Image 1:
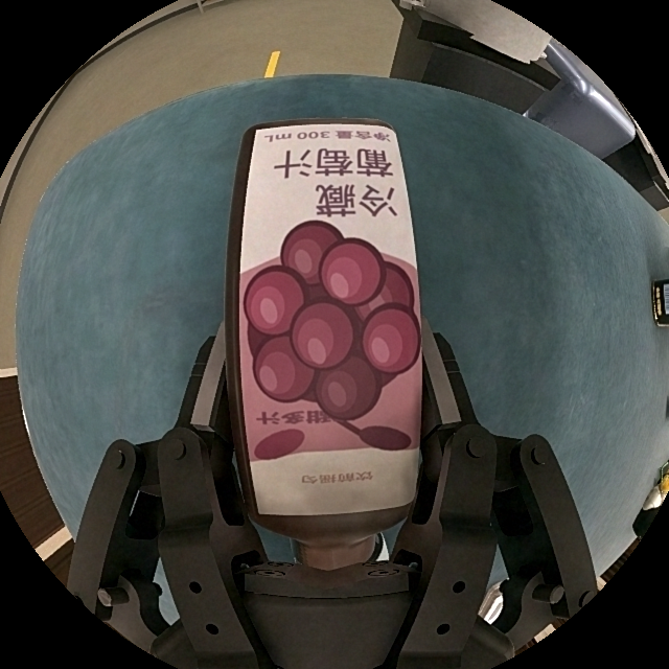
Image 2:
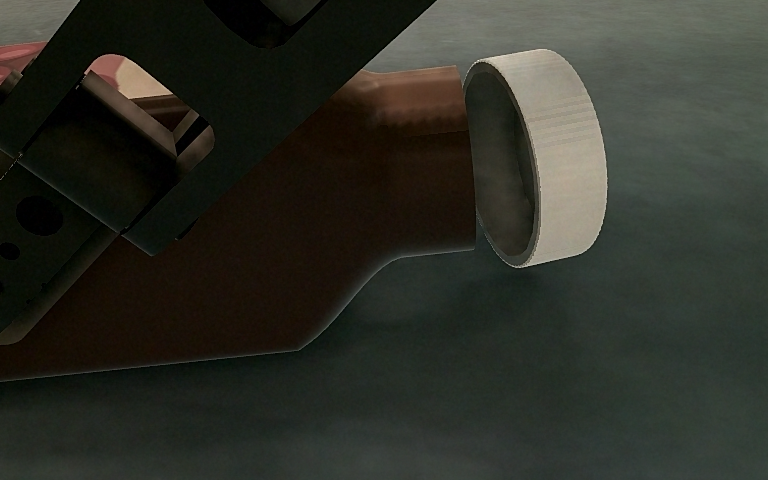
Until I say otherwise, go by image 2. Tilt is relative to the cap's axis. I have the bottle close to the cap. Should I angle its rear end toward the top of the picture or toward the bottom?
Bottom

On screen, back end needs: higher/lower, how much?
Lower, 5°

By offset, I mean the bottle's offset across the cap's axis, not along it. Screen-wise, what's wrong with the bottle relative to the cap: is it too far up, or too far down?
It's too far up on the screen.

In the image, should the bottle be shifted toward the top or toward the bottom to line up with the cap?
Toward the bottom

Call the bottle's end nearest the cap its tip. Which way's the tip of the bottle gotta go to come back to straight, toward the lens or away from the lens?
Away

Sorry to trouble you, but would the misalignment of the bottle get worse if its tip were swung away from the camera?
No

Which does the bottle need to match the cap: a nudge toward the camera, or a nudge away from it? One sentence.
It needs a nudge away from the camera.
